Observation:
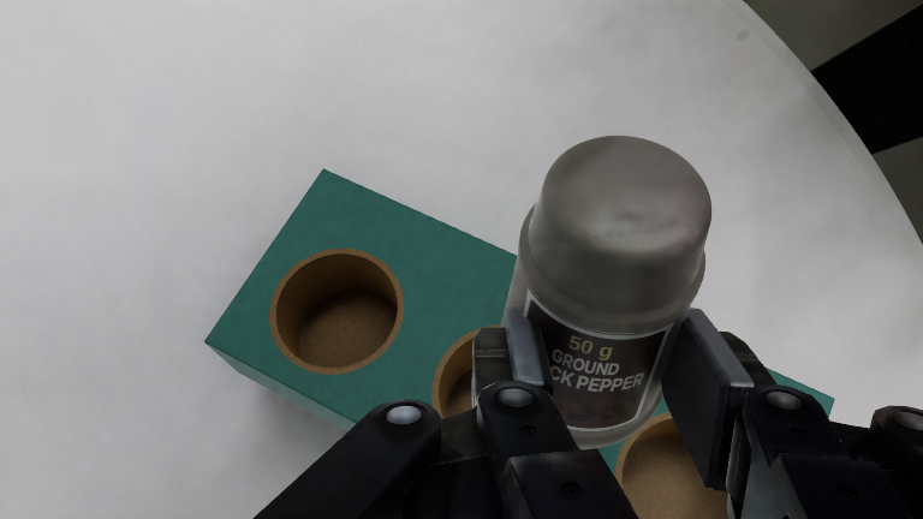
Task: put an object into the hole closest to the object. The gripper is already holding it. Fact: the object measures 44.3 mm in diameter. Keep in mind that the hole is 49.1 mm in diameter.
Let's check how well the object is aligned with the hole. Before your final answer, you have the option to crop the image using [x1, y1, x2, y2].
[400, 69, 850, 519]
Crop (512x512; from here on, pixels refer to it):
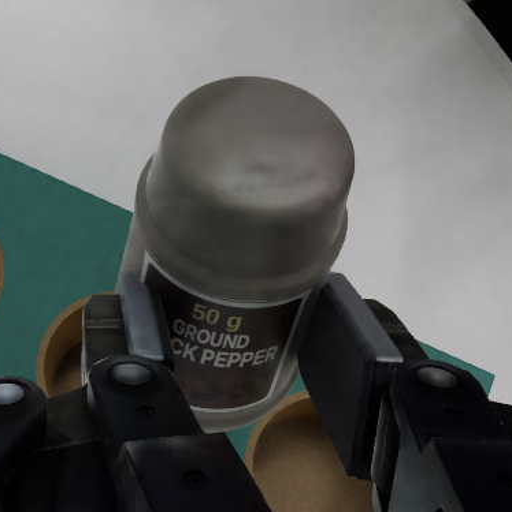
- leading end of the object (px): [199, 341]
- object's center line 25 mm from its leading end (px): [217, 281]
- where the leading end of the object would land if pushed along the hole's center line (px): [173, 420]
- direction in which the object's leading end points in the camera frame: [-0.03, 0.60, 0.80]
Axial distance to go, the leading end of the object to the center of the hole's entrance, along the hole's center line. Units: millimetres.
Hard to tell when looking along the axis: probably 85 to 115 mm. A side view would settle it.
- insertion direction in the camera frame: [0.04, 0.42, 0.91]
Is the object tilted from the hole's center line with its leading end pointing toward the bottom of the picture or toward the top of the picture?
down
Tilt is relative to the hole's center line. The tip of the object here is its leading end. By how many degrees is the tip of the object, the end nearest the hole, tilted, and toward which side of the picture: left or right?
4° to the left
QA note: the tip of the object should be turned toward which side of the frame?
Right
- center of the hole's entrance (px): [117, 367]
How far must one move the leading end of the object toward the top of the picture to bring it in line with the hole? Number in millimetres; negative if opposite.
18
